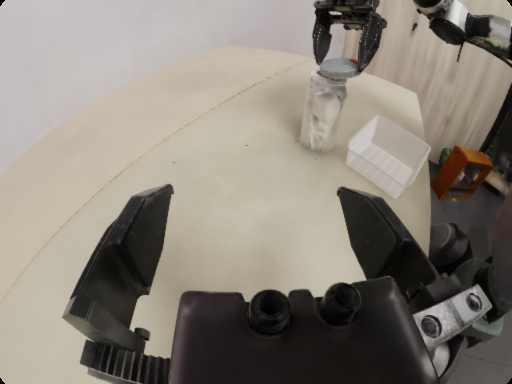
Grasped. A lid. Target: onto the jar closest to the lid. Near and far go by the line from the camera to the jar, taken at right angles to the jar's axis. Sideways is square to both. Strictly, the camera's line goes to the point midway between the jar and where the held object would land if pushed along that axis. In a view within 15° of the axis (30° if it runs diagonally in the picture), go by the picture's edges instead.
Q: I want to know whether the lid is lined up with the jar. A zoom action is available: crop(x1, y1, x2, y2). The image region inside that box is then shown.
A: crop(290, 10, 390, 110)
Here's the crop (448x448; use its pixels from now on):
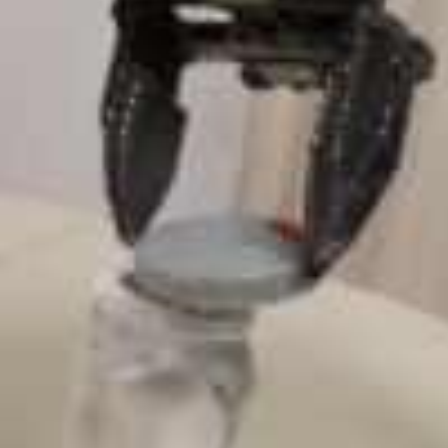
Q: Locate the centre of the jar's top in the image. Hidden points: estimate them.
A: (177, 288)
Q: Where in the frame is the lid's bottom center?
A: (229, 272)
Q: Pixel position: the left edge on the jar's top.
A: (99, 272)
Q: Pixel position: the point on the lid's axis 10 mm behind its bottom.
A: (225, 238)
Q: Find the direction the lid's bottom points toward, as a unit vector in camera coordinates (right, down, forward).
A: [0.29, 0.60, 0.74]
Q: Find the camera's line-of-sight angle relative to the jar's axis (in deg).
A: 74°
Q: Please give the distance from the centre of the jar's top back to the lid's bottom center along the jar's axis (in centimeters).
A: 1.05 cm
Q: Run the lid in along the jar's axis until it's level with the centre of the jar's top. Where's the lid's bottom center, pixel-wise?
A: (222, 307)
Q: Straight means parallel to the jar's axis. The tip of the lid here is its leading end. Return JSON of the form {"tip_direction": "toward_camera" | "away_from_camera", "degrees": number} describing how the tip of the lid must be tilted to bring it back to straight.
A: {"tip_direction": "toward_camera", "degrees": 9}
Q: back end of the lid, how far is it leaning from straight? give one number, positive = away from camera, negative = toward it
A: -9°
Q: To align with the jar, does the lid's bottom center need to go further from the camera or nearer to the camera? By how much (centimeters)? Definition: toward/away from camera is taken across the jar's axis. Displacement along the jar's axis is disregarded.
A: Unclear from this view: probably between 0.00 cm and 2.00 cm further. I'd look again from closer, or from another side.
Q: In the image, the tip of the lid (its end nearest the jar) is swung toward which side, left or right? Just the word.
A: right
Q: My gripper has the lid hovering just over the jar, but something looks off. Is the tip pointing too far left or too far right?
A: Too far right.
